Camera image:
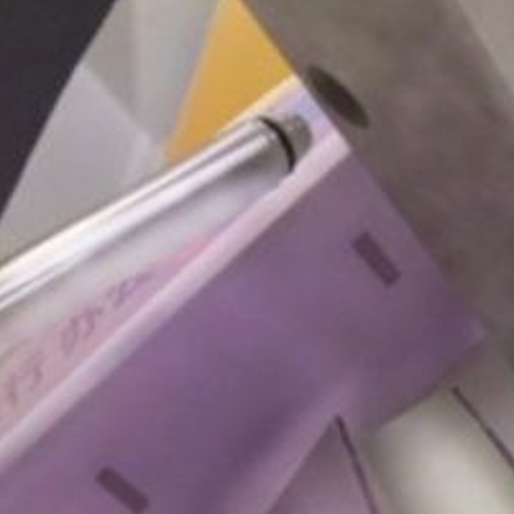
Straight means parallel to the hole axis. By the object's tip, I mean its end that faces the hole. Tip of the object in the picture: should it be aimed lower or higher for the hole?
higher

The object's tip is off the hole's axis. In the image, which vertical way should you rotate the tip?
Up

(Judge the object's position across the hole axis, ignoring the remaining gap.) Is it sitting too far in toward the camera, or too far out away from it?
Too far out away from it

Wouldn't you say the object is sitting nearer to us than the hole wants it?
No

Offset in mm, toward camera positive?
-2 mm

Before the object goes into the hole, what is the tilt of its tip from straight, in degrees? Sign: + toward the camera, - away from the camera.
-18°

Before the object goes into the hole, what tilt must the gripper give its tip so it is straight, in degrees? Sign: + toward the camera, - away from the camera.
+18°

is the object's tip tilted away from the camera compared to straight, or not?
yes
